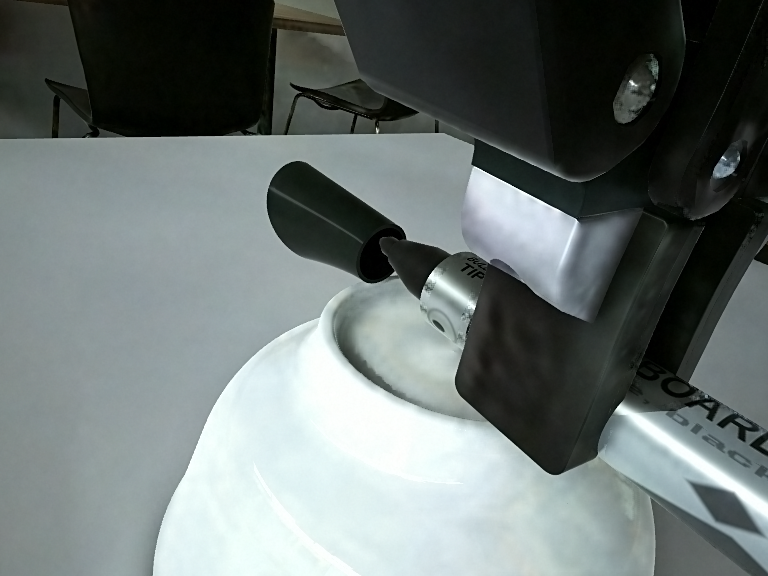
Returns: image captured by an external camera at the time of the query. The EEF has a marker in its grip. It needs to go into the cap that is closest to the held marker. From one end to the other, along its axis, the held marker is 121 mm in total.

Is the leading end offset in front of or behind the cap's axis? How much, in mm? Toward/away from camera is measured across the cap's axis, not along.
In front, 11.0 mm
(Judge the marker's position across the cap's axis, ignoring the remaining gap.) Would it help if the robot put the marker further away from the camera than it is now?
Yes
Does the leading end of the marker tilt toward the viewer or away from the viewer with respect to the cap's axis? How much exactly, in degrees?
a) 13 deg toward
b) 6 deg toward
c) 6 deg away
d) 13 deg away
c
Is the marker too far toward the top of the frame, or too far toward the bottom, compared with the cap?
Too far toward the top
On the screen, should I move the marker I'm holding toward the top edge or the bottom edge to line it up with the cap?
bottom
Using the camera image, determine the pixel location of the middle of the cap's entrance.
x=382, y=254
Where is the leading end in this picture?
x=381, y=240
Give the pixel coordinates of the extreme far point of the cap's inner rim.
x=397, y=263
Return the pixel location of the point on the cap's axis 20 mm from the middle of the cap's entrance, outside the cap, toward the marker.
x=441, y=293
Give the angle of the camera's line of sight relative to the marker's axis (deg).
43 deg
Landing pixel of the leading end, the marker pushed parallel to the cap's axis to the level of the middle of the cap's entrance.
x=361, y=227
